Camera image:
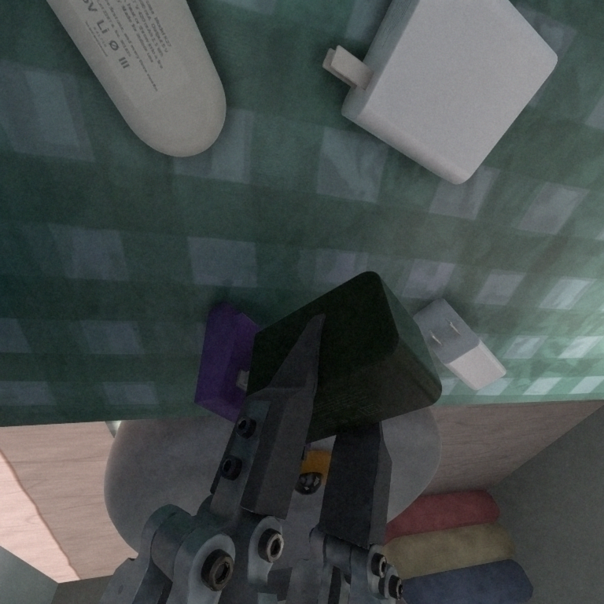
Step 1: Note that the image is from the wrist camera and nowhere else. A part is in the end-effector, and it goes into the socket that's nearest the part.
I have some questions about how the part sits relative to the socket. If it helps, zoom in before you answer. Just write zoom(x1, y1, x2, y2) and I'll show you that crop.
zoom(240, 290, 380, 430)
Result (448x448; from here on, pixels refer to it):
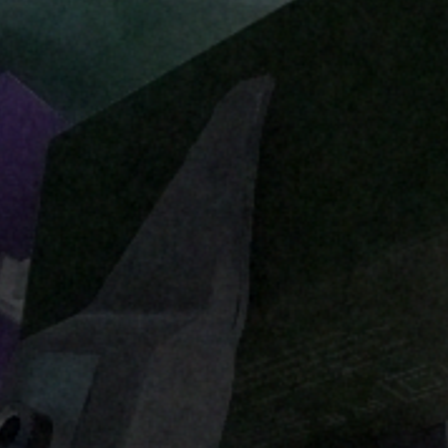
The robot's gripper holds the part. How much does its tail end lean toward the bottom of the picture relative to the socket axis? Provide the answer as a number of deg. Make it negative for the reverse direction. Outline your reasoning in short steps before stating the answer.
Leading end at [46, 299]
50 mm back along its center line: [317, 173]
If it were straight, that would be at [335, 225]
The difference has a component of 55.1 px toward the top of the picture
At about 7.82 px/mm, that's 55.1 / 7.82 = 7.0 mm
Its tail end leans asin(7.0 / 50) = 8° that way, so its leading end points toward the bottom of the picture
=> -8
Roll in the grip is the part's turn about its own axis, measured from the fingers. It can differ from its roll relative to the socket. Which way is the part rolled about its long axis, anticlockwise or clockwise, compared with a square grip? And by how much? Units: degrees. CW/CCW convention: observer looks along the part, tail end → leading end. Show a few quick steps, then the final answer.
Across its leading end, its midline runs from [44, 318] to [48, 282]
Square in the fingers, that would run from [43, 318] to [48, 282]
So it's rolled about 1° anticlockwise
=> 1° anticlockwise
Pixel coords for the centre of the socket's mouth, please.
[33, 301]
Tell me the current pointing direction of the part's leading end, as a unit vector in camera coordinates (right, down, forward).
[-0.78, 0.45, 0.43]
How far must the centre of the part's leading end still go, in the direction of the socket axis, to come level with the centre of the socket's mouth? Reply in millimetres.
4.3 mm
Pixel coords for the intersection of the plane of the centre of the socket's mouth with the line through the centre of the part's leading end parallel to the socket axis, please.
[26, 305]
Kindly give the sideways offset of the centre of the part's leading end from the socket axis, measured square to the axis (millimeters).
1.7
